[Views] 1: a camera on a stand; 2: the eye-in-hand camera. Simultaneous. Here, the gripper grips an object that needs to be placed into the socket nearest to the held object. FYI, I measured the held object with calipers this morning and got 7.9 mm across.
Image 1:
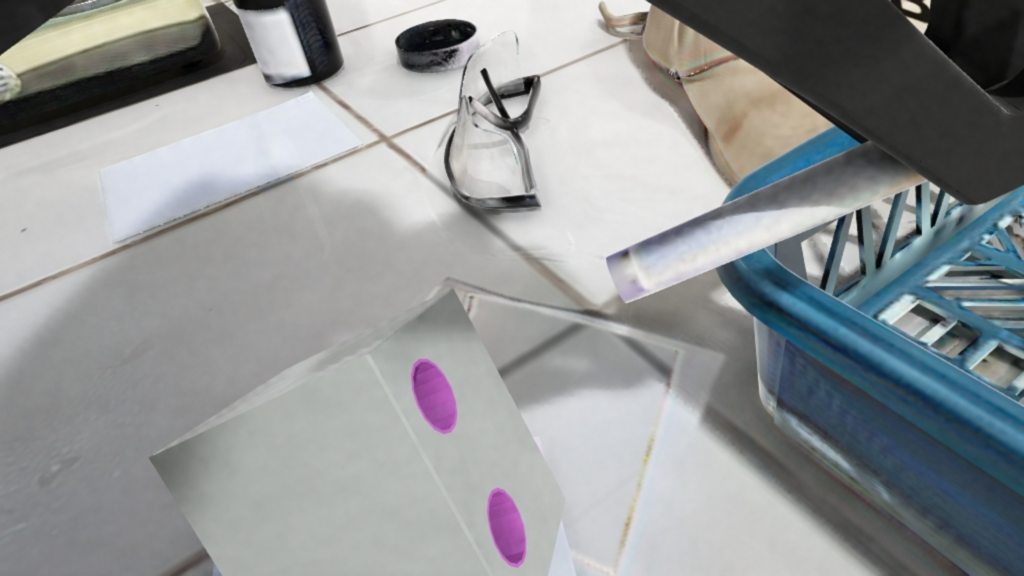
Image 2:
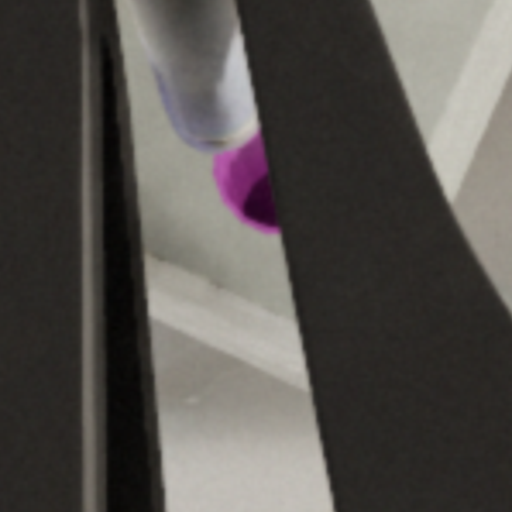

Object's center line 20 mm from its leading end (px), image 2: (194, 26)
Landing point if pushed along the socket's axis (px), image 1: (422, 367)

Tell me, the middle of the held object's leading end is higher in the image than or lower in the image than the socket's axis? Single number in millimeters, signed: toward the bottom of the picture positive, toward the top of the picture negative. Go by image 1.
-5.3

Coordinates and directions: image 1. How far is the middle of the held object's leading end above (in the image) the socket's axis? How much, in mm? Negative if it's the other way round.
+5.3

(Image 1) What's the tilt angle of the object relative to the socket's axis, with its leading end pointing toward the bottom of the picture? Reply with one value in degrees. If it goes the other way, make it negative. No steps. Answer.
-1.3

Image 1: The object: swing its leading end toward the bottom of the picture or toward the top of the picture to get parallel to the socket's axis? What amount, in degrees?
Down, 1.3°
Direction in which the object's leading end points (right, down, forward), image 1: [-0.87, 0.39, 0.31]
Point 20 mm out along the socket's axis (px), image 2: (270, 108)
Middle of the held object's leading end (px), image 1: (616, 279)
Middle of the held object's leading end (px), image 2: (216, 105)
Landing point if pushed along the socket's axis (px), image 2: (252, 209)
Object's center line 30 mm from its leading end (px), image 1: (814, 195)

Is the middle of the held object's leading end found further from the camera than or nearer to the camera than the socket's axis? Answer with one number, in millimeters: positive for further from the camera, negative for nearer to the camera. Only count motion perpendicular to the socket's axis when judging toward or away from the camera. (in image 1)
-0.2
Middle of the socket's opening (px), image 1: (435, 395)
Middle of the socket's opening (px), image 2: (284, 163)
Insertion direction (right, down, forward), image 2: [0.07, 0.39, 0.92]
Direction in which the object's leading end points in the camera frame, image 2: [0.06, 0.41, 0.91]
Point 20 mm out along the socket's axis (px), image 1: (536, 351)

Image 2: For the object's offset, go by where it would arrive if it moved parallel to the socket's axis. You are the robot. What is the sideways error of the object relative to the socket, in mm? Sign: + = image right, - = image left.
-3.1 mm

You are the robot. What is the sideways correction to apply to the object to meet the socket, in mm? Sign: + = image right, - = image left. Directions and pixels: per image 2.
+3.1 mm
